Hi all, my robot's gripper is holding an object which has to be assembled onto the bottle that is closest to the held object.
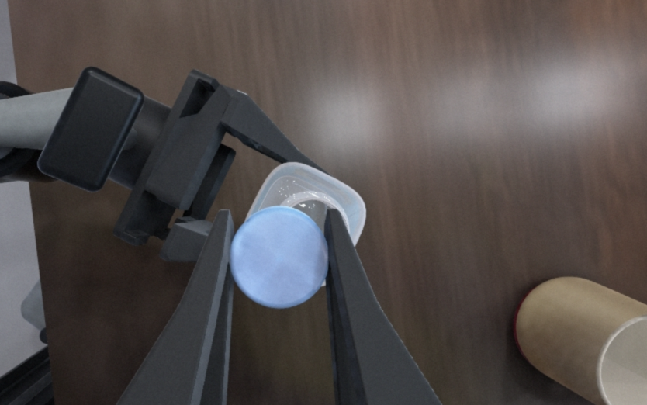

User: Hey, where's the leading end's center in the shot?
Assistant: (279, 250)

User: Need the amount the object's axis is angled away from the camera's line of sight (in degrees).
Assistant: 9

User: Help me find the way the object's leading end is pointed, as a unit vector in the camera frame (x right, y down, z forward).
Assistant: [0.03, 0.02, 1.00]

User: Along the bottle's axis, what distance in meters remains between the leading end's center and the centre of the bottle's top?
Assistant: Hard to tell when looking along the axis: probably 0.0050 to 0.0200 m. A look from the side would help.

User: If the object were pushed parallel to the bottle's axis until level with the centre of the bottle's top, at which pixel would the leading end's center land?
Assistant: (279, 245)

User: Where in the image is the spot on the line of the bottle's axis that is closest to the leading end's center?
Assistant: (317, 238)

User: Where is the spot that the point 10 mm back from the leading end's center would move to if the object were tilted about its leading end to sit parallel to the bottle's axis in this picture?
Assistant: (279, 255)

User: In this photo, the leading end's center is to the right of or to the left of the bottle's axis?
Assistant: left

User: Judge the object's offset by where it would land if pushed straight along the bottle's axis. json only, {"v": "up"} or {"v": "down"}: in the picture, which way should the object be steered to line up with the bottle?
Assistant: {"v": "up"}

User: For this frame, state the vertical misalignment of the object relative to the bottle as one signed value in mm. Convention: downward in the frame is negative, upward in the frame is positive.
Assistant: -4.3 mm
